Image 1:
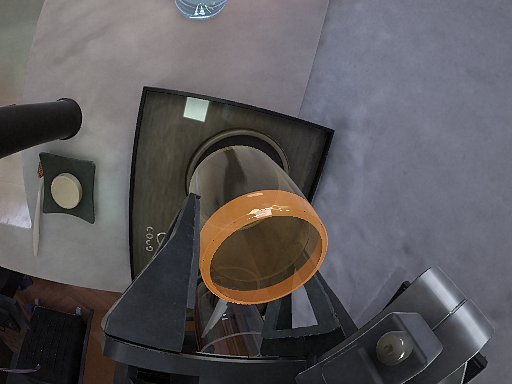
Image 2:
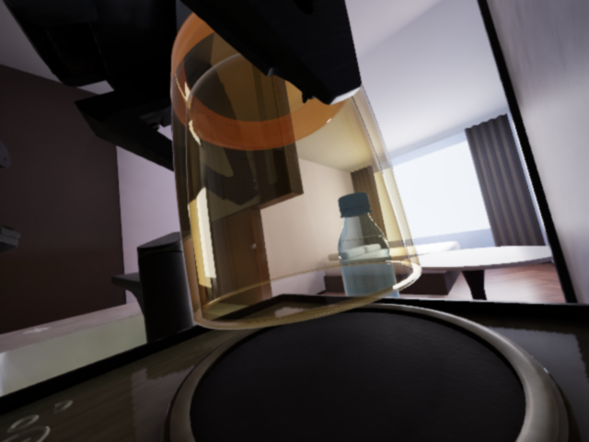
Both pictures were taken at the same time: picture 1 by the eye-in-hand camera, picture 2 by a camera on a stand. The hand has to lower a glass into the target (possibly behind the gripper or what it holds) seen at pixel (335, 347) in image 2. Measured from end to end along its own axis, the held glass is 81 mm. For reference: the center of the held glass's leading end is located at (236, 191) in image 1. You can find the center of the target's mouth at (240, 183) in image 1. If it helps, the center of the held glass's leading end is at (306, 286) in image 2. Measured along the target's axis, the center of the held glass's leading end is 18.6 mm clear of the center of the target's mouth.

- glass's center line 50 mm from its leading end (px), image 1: (253, 229)
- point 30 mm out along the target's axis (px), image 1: (250, 198)
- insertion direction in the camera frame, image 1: [-0.31, -0.41, 0.86]
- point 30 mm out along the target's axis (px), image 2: (319, 251)
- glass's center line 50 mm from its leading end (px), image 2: (277, 151)
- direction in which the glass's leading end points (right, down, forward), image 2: [0.21, 0.97, -0.12]
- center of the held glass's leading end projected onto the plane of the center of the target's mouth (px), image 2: (315, 342)
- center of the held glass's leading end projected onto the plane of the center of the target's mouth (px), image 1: (231, 182)
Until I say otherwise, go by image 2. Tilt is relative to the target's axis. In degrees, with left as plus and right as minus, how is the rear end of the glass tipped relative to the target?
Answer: +3°
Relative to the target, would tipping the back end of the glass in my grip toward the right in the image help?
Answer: Yes
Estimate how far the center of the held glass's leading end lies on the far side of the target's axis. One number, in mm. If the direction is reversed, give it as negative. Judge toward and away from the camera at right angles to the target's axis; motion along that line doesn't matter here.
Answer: +5
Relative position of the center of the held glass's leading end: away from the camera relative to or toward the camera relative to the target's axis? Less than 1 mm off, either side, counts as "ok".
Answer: away
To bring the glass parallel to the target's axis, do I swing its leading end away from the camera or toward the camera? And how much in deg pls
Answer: 0°
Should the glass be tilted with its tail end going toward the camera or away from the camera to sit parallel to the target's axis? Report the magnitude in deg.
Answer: 0°
